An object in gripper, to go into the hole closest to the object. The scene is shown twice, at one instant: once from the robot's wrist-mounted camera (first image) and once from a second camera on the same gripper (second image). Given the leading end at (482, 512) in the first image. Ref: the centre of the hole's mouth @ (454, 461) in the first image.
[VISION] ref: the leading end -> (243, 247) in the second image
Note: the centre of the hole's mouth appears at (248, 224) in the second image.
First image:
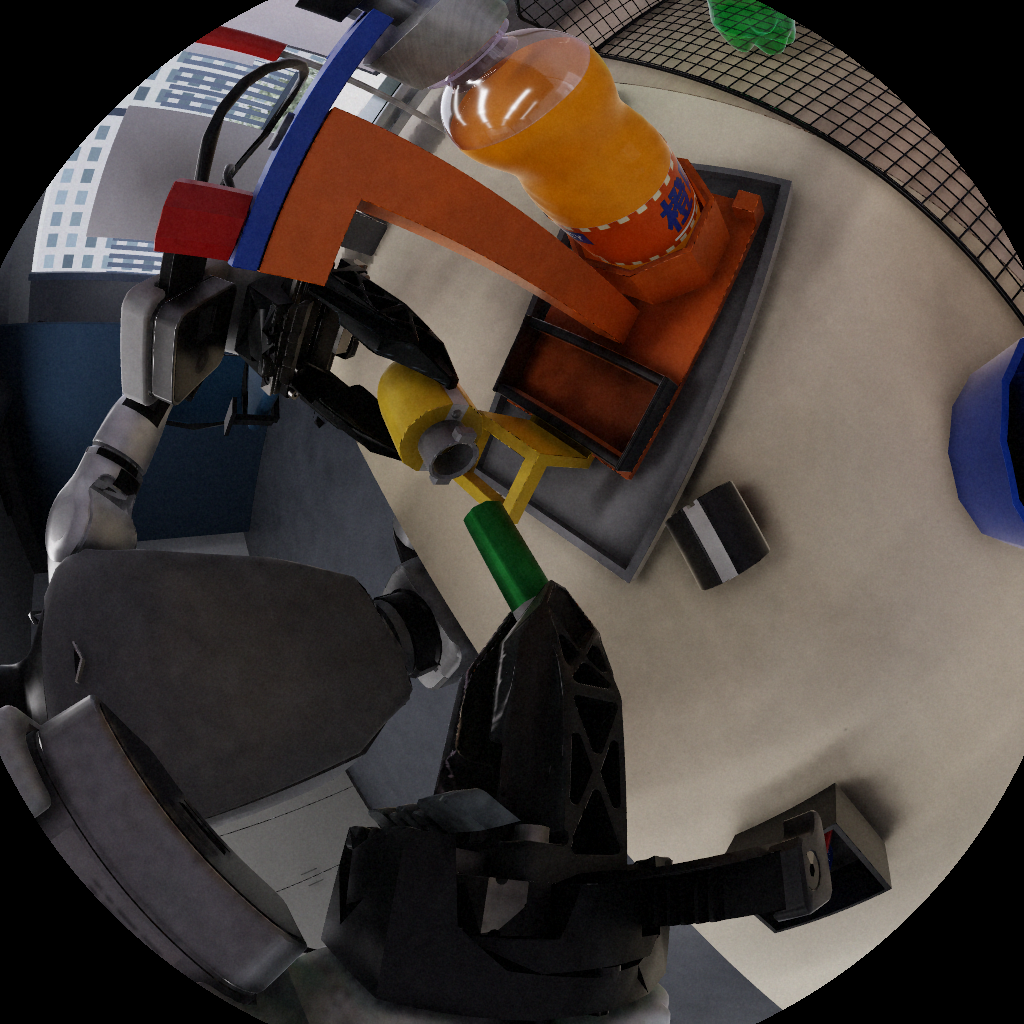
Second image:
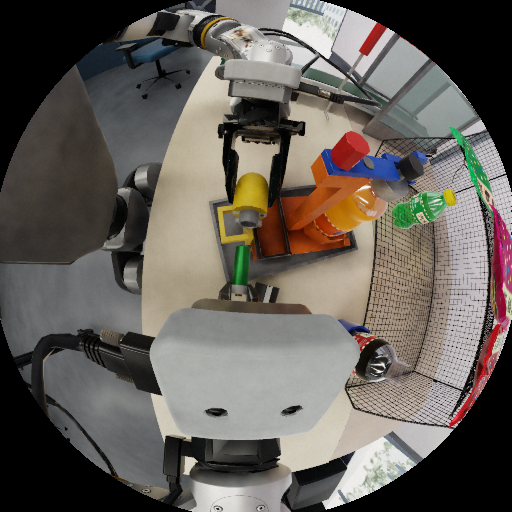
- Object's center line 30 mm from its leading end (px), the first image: (524, 587)
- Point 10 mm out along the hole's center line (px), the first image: (465, 481)
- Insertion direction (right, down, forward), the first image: [-0.47, -0.76, 0.44]
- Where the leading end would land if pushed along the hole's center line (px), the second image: (245, 225)
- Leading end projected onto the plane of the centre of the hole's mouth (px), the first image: (456, 466)
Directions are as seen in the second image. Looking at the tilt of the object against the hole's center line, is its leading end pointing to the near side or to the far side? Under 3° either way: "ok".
ok
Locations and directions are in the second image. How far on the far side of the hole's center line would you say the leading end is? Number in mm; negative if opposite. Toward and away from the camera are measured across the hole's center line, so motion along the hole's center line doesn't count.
2.0
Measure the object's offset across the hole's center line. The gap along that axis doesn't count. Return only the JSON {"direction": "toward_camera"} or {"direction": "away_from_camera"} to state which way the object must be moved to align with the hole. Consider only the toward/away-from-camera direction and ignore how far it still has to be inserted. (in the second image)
{"direction": "toward_camera"}
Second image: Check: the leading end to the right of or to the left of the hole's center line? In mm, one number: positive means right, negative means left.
-2.3
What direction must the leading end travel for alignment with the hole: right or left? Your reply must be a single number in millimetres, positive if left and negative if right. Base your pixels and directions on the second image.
-2.3
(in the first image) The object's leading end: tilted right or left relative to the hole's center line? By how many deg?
0°
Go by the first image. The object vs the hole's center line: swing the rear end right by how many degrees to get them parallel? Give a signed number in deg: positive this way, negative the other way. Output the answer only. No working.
0
